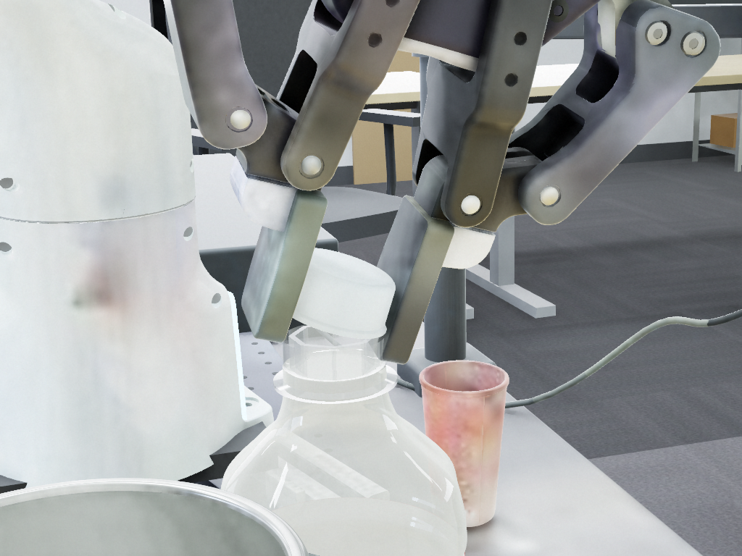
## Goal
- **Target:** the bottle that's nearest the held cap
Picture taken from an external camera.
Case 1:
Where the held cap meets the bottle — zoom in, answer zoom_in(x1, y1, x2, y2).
zoom_in(240, 210, 410, 380)
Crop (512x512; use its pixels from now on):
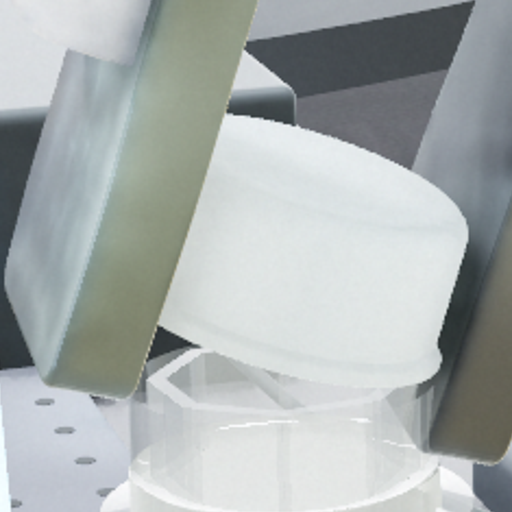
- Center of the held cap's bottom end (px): (270,311)
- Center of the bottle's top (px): (282,374)
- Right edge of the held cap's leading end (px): (440,359)
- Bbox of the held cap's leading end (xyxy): [98, 238, 440, 389]
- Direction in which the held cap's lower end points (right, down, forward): [-0.30, 0.92, 0.27]
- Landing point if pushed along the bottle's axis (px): (272,373)
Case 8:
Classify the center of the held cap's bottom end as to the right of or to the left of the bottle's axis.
Left
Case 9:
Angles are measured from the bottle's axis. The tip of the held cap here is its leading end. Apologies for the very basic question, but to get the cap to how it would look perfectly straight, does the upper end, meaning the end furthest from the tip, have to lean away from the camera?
Yes
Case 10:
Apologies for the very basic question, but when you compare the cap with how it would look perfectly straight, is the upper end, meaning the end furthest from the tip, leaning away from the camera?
No
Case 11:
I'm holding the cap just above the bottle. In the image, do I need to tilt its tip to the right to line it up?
Yes
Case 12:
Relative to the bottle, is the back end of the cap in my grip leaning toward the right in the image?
Yes
